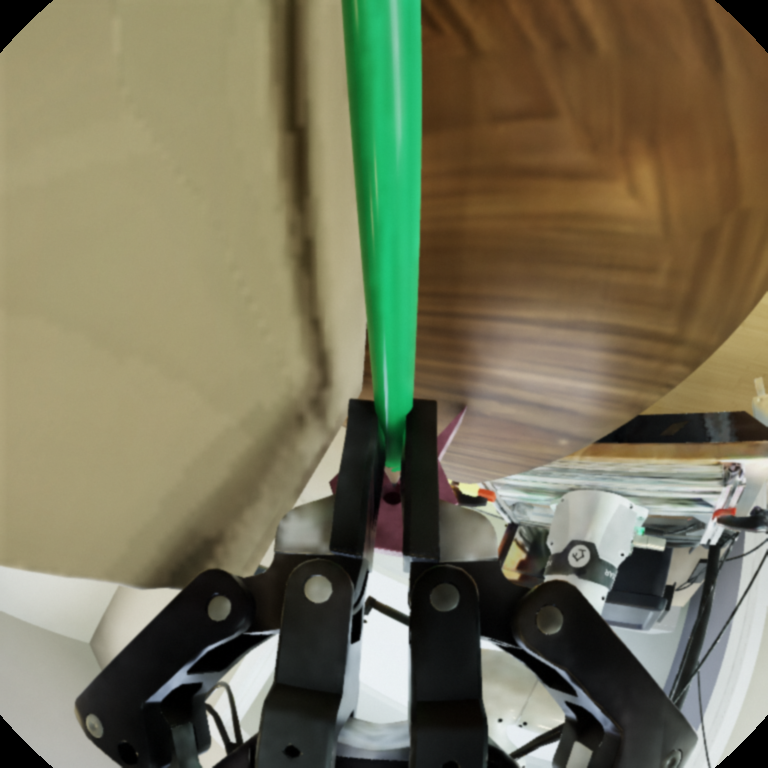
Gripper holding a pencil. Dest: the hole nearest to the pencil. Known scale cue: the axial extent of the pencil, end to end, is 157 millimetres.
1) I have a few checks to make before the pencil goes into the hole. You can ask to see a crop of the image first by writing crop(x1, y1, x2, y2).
crop(340, 440, 440, 540)
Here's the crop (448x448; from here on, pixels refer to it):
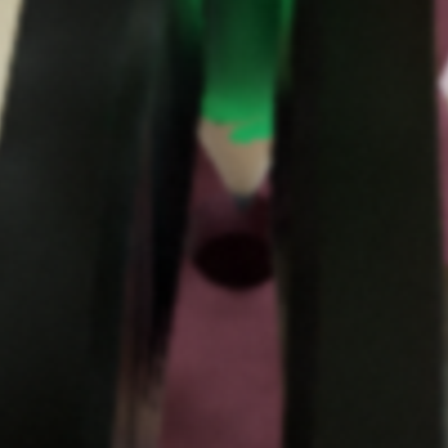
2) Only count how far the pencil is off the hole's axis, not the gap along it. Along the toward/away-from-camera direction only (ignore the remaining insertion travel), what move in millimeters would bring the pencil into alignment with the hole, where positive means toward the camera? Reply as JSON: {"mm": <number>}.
{"mm": 2}
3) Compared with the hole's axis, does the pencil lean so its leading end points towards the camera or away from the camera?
Towards
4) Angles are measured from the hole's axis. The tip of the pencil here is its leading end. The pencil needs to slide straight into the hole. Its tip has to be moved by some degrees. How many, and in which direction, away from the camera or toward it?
5 degrees, away from the camera.
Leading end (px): (242, 209)
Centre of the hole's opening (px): (237, 238)
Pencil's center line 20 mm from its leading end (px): (240, 97)
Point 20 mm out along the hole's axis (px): (238, 155)
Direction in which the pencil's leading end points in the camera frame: [0.03, 0.63, 0.78]
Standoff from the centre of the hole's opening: 2 mm
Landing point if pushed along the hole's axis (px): (242, 216)
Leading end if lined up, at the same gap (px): (237, 231)
